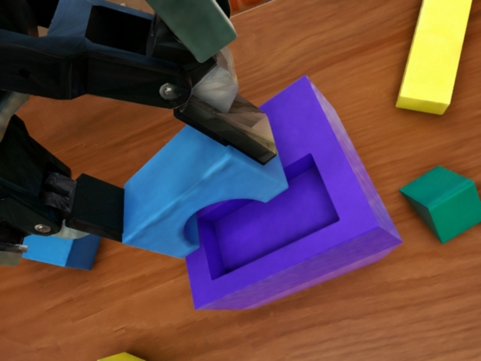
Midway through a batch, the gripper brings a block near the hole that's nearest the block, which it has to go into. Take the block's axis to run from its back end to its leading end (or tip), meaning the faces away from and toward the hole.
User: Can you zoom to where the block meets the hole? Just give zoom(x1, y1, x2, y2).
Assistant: zoom(80, 50, 380, 350)
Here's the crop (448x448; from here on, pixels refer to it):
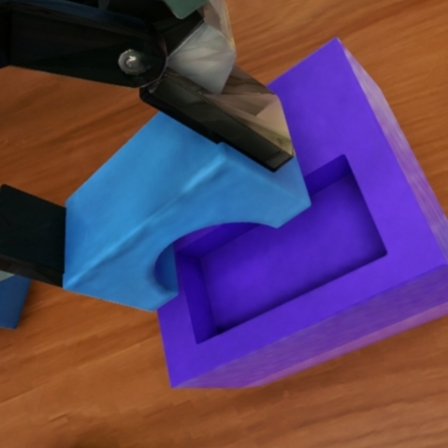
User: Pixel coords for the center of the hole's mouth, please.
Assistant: [267, 252]
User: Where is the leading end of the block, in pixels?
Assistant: [216, 220]
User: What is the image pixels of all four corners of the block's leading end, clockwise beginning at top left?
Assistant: [146, 231], [285, 119], [313, 205], [152, 313]
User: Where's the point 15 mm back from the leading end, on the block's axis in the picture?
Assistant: [175, 202]
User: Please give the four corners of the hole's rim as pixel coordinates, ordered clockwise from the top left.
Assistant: [176, 251], [344, 153], [388, 254], [196, 345]
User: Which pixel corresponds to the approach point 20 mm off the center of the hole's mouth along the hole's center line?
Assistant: [225, 237]
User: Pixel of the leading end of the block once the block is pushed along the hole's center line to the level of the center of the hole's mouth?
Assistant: [239, 229]
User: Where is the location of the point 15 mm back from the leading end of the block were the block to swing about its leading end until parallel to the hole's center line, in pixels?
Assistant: [181, 206]
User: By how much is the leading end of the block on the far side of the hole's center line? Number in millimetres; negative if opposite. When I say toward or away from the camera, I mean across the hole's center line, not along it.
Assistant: 12.5
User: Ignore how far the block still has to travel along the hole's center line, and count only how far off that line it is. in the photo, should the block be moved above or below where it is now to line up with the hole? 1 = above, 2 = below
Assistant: 2
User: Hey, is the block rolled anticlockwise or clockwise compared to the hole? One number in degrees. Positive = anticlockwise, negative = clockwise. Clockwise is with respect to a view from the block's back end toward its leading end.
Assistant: 1
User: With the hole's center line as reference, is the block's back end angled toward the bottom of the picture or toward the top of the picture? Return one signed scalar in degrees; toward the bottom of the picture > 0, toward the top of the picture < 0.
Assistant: -1
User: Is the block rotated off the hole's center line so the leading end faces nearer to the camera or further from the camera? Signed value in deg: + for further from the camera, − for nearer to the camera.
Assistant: -11
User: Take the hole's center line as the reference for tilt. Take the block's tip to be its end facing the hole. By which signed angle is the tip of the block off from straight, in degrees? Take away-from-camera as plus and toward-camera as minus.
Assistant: -11°
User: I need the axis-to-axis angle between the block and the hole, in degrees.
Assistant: 11°
